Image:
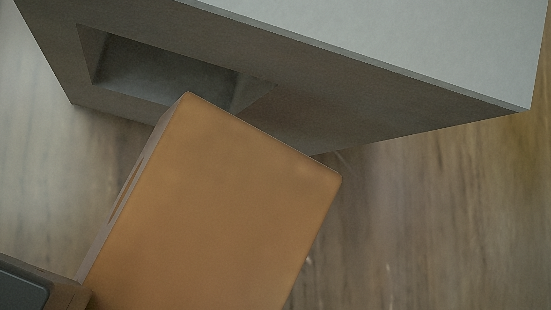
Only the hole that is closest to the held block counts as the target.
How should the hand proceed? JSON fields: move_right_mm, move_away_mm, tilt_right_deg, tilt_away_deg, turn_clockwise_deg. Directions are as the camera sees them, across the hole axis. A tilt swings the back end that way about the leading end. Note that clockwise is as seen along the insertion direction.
{"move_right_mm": -18.5, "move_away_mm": 3.4, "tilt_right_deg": 13, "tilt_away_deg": -1, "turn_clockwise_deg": -2}
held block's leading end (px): (238, 139)
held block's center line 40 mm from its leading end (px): (155, 303)
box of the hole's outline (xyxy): [75, 22, 279, 122]
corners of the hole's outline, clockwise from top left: (75, 22), (279, 84), (225, 122), (92, 84)
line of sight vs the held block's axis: 82 deg
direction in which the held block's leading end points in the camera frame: [0.44, -0.88, 0.16]
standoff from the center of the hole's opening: 9 mm
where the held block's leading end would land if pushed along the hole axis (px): (247, 102)
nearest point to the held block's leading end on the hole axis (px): (159, 121)
